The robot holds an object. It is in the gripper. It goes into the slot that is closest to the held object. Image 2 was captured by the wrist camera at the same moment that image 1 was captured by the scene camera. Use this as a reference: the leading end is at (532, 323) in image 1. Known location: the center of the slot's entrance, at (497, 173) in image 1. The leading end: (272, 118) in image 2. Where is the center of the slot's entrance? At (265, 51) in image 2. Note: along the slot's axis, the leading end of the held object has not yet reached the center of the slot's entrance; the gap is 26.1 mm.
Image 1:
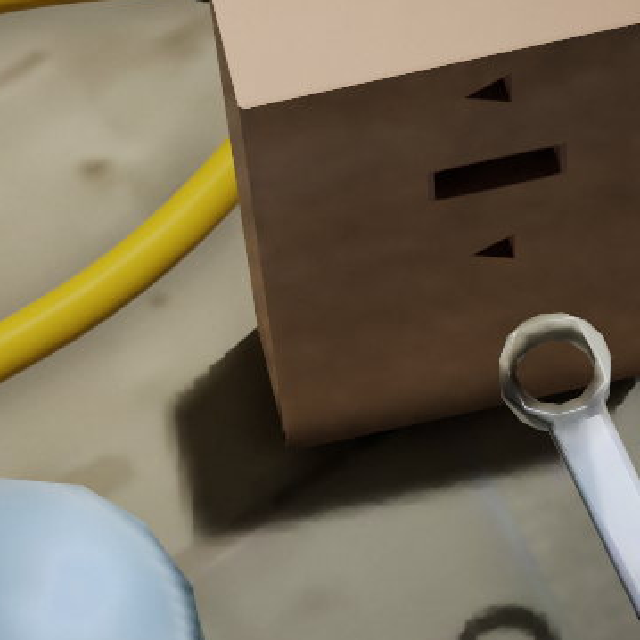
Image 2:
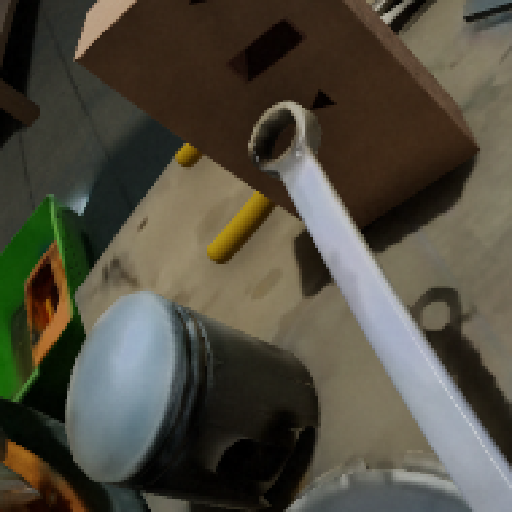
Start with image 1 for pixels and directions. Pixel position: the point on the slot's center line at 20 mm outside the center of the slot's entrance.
(529, 286)
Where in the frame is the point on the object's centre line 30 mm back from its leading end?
(618, 502)
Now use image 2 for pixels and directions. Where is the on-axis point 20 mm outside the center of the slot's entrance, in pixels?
(272, 98)
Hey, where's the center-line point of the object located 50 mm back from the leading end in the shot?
(366, 286)
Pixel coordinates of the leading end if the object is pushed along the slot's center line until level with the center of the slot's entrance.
(263, 53)
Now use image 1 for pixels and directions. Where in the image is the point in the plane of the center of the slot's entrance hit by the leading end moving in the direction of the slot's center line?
(490, 174)
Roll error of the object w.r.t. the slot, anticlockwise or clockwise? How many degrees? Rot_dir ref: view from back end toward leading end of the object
anticlockwise, 3°
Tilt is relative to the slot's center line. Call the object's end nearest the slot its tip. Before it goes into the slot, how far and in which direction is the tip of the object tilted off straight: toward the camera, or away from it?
9° toward the camera
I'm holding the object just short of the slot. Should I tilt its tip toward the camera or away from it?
Away from the camera.
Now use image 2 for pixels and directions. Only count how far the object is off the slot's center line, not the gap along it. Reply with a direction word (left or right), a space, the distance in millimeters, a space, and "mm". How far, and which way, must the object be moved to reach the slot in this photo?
right 0.8 mm
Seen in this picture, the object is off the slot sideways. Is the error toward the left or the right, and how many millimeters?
Toward the left, 0.8 mm
